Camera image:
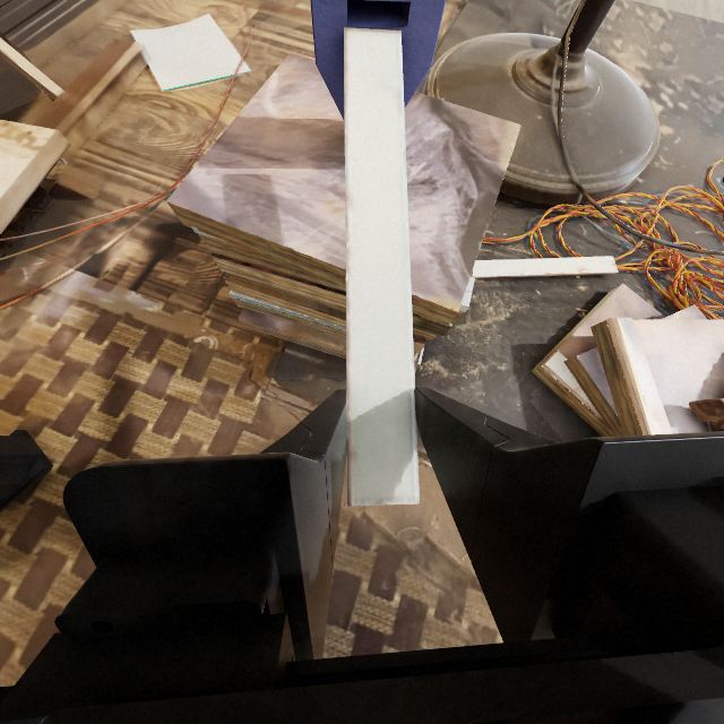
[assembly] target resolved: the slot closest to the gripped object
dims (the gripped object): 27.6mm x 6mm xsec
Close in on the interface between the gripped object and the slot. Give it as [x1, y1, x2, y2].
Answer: [240, 0, 530, 290]
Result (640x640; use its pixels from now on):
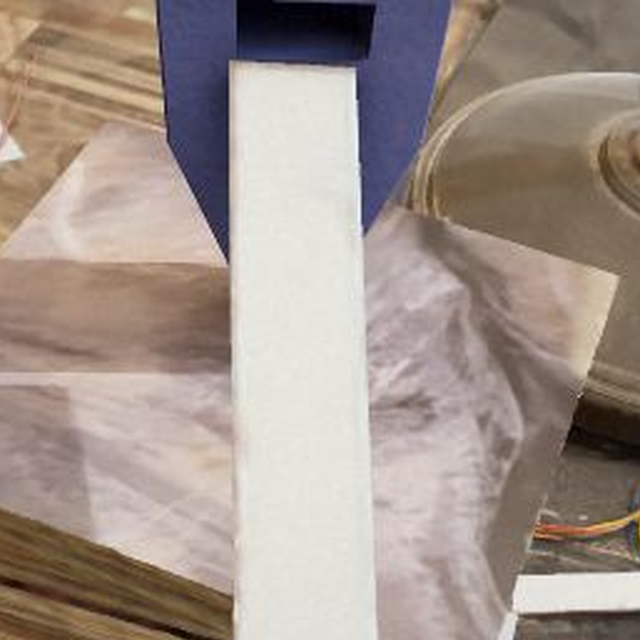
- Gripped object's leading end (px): (291, 81)
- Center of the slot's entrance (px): (305, 31)
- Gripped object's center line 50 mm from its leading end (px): (295, 281)
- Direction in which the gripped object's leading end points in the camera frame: [-0.02, -0.99, 0.12]
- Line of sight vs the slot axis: 22°
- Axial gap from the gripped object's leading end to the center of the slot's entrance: 7.2 mm
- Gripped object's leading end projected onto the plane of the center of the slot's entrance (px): (288, 62)
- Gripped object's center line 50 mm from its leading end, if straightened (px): (316, 231)

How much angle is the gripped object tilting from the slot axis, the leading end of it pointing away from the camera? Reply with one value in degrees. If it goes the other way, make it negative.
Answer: -9

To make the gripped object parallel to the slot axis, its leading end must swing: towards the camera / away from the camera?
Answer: Away

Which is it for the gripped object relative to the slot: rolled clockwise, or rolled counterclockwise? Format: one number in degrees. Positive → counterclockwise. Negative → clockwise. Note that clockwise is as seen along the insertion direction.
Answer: 1

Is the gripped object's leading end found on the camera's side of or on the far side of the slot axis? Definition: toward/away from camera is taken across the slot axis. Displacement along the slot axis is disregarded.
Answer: Far side

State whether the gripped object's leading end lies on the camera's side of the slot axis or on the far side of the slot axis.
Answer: Far side

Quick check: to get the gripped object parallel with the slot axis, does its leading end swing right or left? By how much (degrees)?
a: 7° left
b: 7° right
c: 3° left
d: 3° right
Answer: a
